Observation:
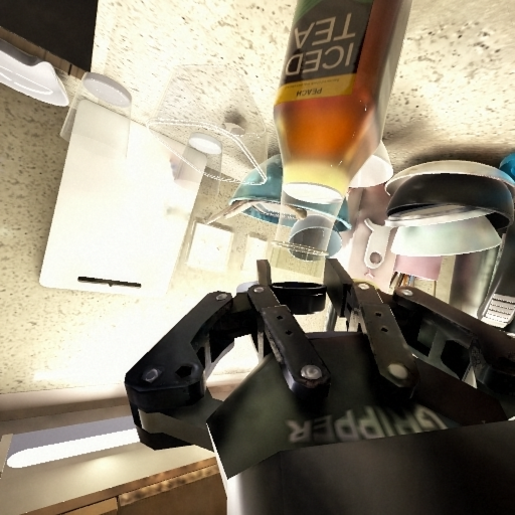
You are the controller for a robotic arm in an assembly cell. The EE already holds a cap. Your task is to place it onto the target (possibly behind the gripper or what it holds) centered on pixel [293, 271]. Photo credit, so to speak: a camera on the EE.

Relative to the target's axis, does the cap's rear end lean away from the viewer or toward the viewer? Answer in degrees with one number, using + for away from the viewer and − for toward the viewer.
2.9
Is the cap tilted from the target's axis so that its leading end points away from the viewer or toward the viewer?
toward
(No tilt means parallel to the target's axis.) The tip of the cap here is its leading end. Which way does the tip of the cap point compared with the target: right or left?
Left
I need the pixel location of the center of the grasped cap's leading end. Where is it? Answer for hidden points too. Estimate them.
(295, 284)
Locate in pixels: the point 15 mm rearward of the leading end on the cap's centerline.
(295, 307)
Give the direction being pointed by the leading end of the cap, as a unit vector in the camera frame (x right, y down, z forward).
[0.01, -1.00, -0.01]
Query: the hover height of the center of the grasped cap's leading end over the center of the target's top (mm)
8 mm
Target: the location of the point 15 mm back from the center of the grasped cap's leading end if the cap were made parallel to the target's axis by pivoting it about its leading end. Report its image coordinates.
(290, 306)
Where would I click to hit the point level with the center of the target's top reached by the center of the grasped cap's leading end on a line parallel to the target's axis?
(298, 272)
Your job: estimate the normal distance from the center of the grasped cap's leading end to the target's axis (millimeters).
4 mm
